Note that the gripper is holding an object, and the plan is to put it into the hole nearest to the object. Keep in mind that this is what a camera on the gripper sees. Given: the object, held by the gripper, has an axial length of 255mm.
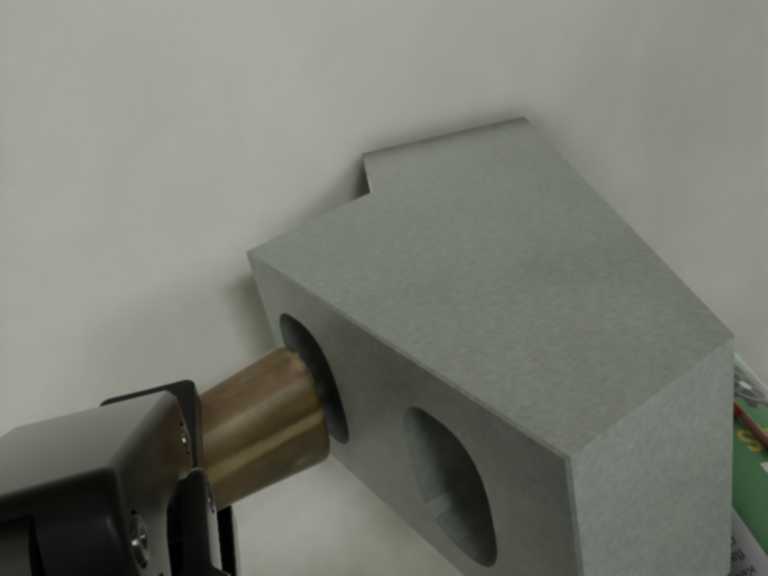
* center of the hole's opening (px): [314, 380]
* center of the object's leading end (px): [307, 402]
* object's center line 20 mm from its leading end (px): [238, 438]
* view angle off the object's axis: 71°
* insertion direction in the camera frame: [0.80, -0.43, 0.42]
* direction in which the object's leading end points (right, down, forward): [0.80, -0.37, 0.46]
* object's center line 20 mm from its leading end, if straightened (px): [239, 442]
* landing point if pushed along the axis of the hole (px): [321, 393]
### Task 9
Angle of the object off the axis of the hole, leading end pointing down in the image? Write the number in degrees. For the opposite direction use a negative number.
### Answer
3
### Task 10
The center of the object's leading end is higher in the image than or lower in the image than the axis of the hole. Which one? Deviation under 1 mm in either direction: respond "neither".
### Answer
lower
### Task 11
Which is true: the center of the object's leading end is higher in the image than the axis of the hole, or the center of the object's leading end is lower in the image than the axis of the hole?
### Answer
lower
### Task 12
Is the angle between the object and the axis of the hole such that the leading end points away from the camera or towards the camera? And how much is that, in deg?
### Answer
away, 3°
